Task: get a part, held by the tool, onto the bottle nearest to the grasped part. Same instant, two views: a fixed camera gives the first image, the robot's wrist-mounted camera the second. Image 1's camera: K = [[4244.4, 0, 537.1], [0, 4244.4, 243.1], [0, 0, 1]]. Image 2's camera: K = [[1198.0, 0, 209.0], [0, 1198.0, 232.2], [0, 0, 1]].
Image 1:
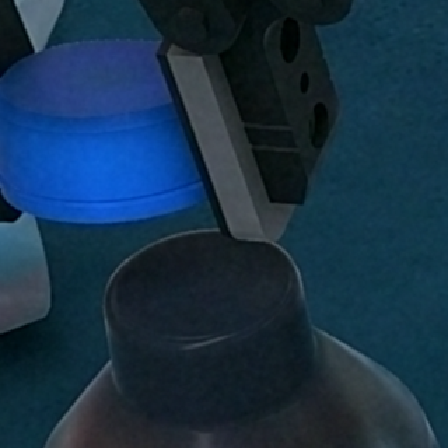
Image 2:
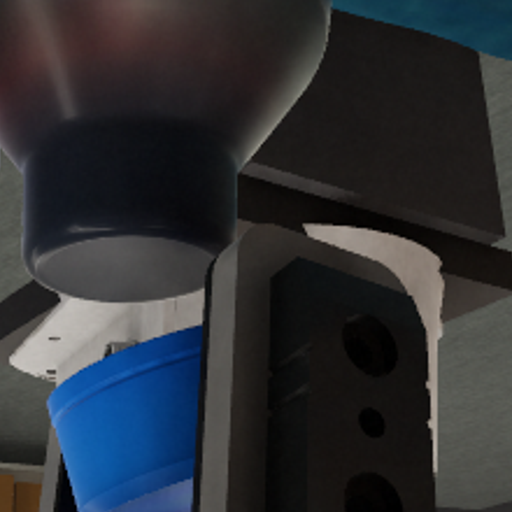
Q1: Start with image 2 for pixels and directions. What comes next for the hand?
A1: Swing the part's rear end 13° to the left and 3° nearer to the camera, pivoting on its leading end. Move the part 7 mm to the left and 8 mm further from the camera. Then guide it straight on.
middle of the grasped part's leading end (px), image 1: (124, 174)
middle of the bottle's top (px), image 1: (199, 282)
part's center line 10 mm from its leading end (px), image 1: (115, 107)
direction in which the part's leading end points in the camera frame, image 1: [0.08, 0.91, 0.40]
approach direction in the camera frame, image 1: [0.09, 0.79, 0.61]
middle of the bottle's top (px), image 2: (129, 270)
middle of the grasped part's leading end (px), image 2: (191, 366)
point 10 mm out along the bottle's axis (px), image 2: (130, 345)
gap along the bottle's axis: 15 mm
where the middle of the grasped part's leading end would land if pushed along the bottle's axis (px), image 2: (187, 246)
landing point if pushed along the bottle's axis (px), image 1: (140, 261)
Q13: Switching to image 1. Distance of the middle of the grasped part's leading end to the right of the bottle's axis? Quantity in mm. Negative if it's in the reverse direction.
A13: -8
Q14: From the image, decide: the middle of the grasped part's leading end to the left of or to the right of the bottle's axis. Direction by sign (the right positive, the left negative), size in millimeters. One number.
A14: -8
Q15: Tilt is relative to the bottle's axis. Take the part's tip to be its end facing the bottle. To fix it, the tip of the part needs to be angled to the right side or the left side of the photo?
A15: It needs to be angled to the right side.
